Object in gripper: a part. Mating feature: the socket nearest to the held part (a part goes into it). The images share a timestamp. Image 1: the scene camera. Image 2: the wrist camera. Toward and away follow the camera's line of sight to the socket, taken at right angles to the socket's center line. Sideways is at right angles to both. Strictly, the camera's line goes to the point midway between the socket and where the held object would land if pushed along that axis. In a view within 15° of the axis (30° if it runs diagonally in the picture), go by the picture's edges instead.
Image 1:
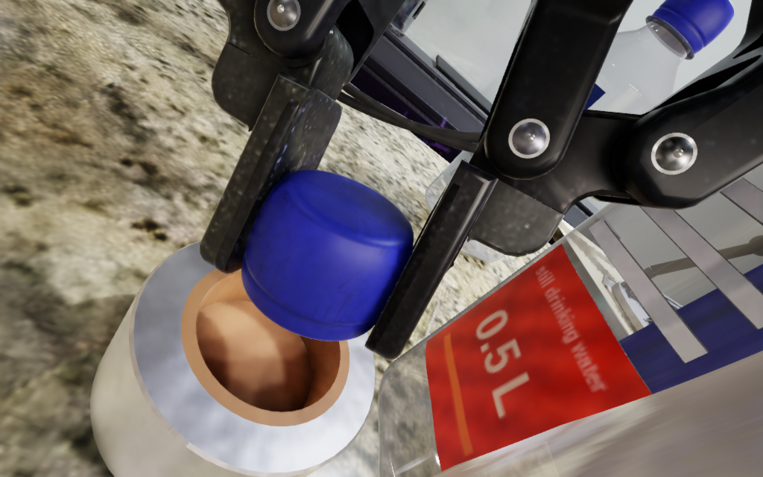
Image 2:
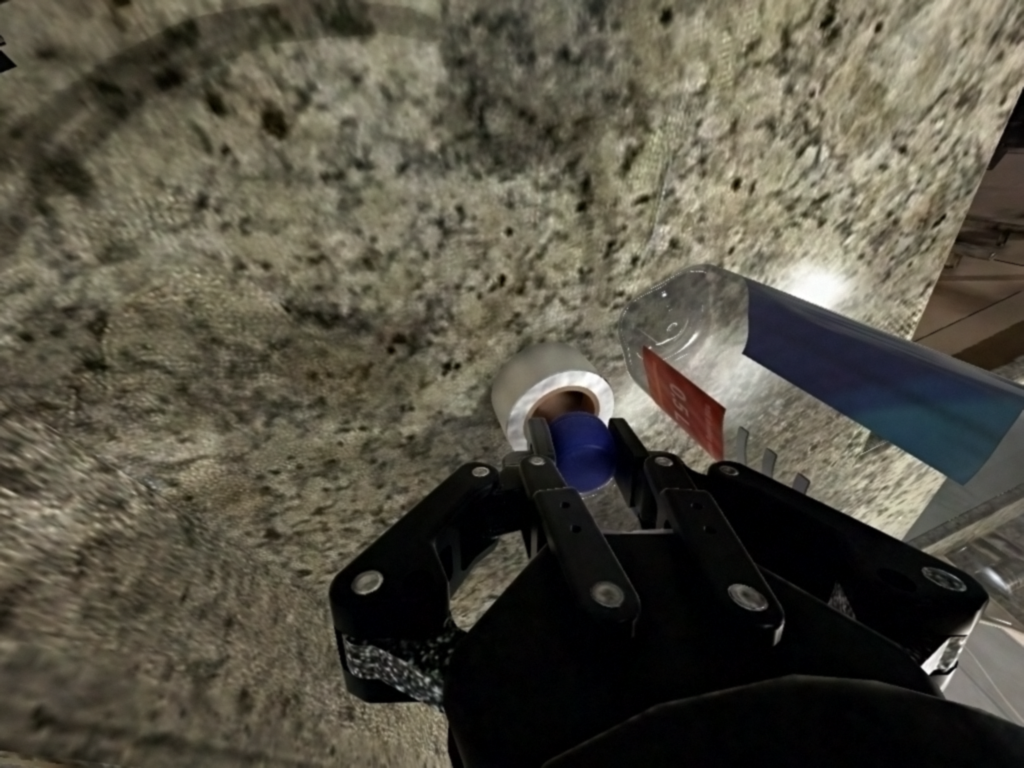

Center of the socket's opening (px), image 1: (276, 333)
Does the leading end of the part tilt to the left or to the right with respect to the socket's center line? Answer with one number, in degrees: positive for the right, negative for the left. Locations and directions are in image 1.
15
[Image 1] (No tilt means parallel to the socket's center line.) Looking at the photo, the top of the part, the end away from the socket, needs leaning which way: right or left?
right
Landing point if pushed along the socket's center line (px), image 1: (278, 326)
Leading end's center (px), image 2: (574, 437)
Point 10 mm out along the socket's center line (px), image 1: (298, 310)
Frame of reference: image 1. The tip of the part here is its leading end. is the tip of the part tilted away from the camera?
no
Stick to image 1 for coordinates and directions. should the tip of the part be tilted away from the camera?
yes
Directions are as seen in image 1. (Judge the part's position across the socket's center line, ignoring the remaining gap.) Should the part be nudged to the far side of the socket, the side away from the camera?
No
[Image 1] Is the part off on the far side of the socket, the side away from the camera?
Yes
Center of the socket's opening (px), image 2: (562, 420)
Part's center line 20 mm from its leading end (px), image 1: (348, 212)
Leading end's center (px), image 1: (311, 290)
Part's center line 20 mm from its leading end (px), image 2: (583, 467)
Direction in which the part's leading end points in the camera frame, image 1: [-0.42, 0.80, 0.42]
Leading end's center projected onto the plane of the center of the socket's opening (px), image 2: (561, 417)
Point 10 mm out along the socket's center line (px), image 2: (570, 433)
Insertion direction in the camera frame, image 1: [-0.61, 0.62, 0.49]
